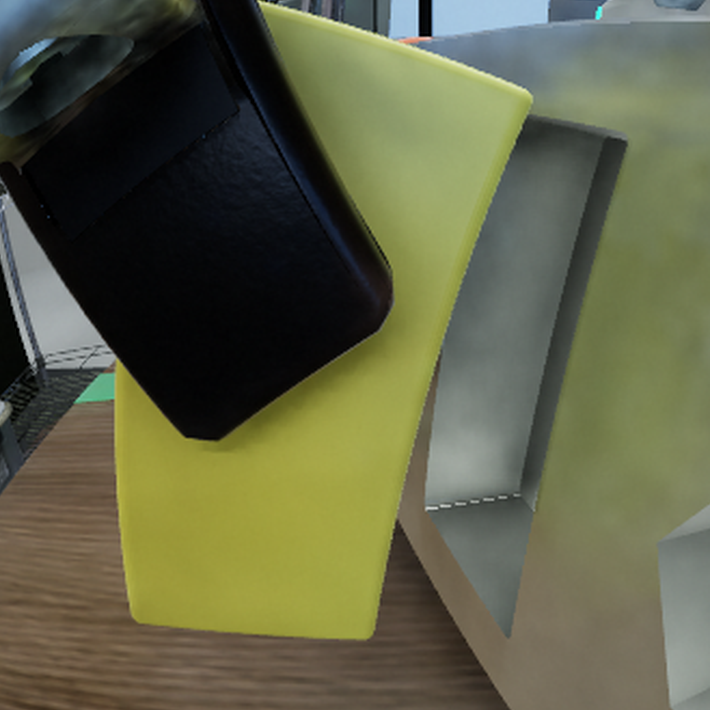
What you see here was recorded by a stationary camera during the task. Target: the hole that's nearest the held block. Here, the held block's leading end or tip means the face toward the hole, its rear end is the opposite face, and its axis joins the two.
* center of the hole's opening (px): (489, 373)
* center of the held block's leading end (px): (405, 354)
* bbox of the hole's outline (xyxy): [423, 108, 630, 642]
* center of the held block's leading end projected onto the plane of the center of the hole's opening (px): (487, 353)
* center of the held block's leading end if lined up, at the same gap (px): (406, 376)
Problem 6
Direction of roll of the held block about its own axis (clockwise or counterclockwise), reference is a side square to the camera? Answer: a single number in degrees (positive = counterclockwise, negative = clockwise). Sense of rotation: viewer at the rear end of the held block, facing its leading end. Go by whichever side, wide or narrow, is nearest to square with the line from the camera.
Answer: -20.6
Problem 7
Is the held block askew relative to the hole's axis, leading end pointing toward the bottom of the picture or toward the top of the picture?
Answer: down
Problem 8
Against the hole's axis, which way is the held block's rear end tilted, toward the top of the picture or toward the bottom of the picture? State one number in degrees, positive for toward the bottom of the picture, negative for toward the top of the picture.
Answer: -11.5
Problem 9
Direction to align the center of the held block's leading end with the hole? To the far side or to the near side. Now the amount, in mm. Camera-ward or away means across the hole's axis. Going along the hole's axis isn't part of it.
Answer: 0.3 mm to the near side
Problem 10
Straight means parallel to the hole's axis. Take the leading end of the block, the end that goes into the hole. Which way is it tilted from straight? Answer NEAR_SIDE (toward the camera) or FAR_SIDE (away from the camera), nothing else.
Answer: NEAR_SIDE
